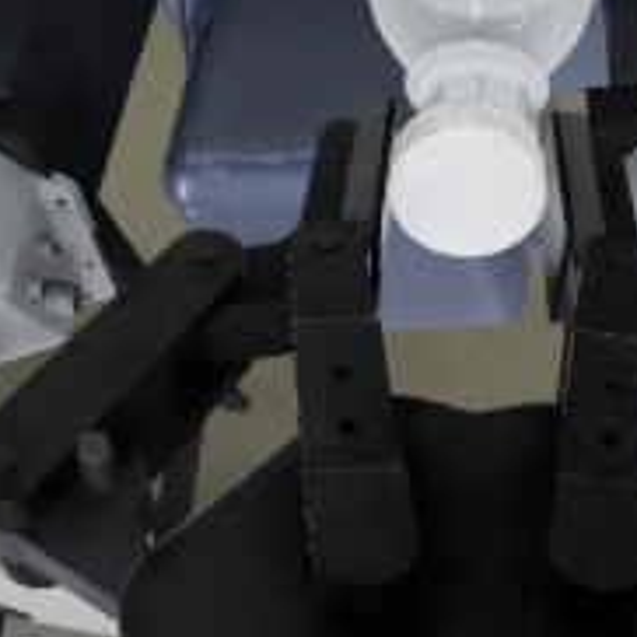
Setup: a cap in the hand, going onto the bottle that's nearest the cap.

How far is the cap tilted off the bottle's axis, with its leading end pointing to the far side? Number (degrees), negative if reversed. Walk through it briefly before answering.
If it were straight, the cap would be seen about 56° from end-on
It's seen about 32° from end-on
Its rear end leans 56 - 32 = 24° to the near side, so its leading end points to the far side
Answer: 24

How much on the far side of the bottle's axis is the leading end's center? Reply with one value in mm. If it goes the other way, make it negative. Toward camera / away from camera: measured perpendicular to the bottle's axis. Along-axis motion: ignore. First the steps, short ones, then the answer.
Leading end at (467, 163), bottle at (479, 135)
Gap along the axis ≈ 11.9 mm
Pushed straight on, it lands at (469, 115)
Its miss has a component of 20.5 px to the near side
Scale that way ≈ 2.89 px/mm
Offset = 20.5 / 2.89 = 7.1 mm
Answer: -7.1
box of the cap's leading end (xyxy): [392, 98, 542, 223]
